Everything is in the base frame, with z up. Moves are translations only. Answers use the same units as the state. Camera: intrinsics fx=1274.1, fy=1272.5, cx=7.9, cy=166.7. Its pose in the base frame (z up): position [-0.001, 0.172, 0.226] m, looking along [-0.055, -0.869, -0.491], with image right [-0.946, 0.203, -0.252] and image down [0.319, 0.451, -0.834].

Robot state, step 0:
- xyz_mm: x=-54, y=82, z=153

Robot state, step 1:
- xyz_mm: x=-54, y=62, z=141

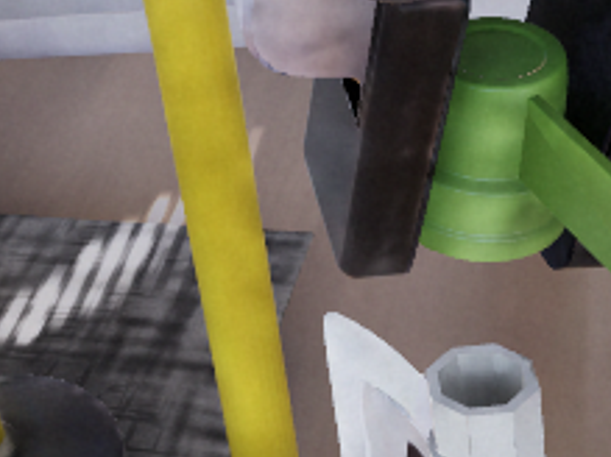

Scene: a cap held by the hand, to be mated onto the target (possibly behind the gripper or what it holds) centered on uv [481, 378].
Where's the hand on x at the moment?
-54 mm
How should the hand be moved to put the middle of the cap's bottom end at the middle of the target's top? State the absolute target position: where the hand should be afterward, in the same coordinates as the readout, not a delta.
x=-52, y=63, z=118
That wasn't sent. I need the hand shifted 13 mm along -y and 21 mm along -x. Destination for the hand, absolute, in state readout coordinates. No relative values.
x=-75, y=49, z=141
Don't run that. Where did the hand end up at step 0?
x=-54, y=82, z=153
